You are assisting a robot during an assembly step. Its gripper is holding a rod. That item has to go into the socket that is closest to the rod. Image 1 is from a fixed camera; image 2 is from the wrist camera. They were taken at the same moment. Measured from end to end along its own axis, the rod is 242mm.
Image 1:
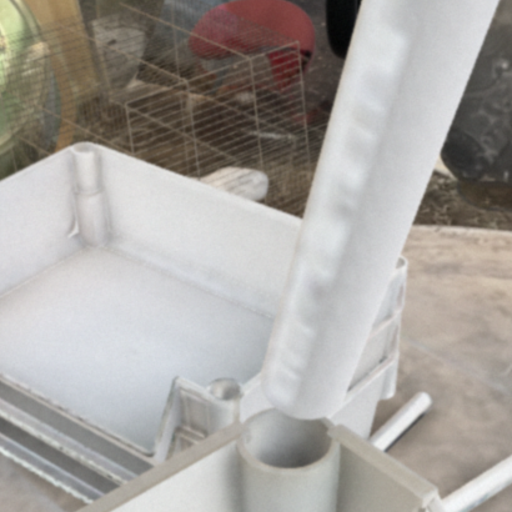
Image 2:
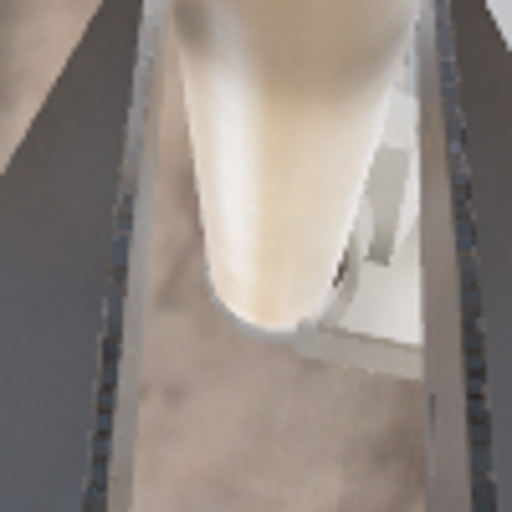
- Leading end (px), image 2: [273, 260]
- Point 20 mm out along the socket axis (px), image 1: [288, 344]
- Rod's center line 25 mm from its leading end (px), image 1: [336, 281]
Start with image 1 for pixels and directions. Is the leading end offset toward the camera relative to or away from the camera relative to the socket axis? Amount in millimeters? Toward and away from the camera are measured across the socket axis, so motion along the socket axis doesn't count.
1.8 mm toward
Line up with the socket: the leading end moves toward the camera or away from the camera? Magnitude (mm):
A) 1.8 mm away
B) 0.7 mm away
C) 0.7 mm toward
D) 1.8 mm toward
A
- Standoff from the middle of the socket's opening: 13.2 mm
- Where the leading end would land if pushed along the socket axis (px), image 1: [301, 445]
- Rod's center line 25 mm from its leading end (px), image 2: [276, 226]
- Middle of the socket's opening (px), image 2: [282, 265]
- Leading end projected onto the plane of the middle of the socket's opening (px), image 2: [284, 240]
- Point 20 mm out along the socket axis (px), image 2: [266, 299]
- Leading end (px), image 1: [302, 385]
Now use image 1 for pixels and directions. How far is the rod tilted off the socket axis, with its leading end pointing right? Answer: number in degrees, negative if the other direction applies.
-11
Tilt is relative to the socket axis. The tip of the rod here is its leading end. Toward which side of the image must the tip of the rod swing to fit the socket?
Right
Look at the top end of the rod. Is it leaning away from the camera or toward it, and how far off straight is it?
Toward the camera, 15 degrees
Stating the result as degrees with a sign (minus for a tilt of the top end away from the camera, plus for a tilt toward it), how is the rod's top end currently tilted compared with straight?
+15°
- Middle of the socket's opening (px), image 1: [287, 438]
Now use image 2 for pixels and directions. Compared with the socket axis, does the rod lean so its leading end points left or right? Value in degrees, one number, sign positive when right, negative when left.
-6
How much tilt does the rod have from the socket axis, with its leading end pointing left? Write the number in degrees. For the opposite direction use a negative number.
6
